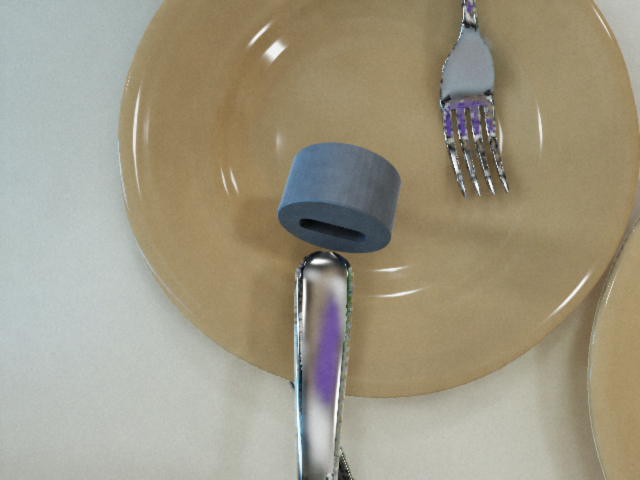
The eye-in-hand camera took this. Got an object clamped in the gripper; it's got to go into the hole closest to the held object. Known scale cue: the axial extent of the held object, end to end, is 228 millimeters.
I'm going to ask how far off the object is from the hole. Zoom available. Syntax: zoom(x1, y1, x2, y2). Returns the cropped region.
zoom(120, 110, 490, 480)
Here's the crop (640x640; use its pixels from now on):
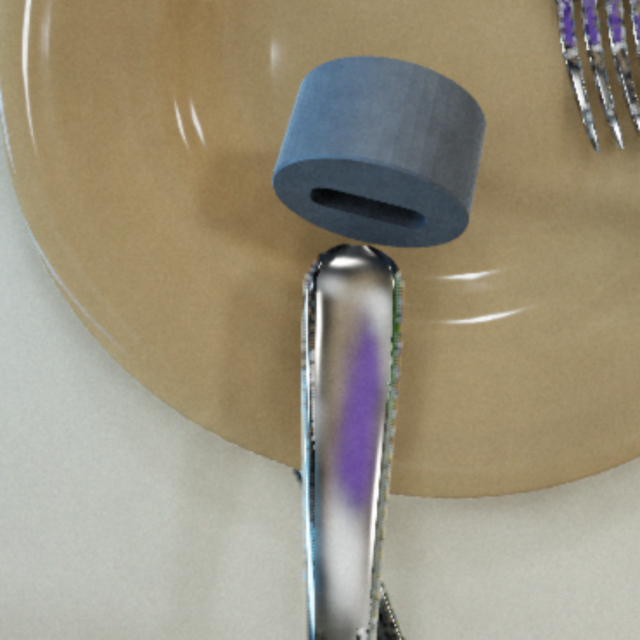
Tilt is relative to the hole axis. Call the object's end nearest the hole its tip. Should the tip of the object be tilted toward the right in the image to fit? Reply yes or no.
yes
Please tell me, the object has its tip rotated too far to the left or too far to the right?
Too far to the left.
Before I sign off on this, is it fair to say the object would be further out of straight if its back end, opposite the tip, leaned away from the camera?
Yes
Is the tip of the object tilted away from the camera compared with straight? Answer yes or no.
no
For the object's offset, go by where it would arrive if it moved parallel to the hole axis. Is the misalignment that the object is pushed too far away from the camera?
Yes
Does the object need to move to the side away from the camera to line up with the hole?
No
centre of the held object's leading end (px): [355, 247]
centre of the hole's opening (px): [368, 208]
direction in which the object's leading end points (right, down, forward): [0.04, -0.95, 0.31]
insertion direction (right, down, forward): [0.23, -0.90, 0.36]
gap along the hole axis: 6.0 mm
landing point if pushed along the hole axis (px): [362, 219]
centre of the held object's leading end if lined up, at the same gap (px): [360, 237]
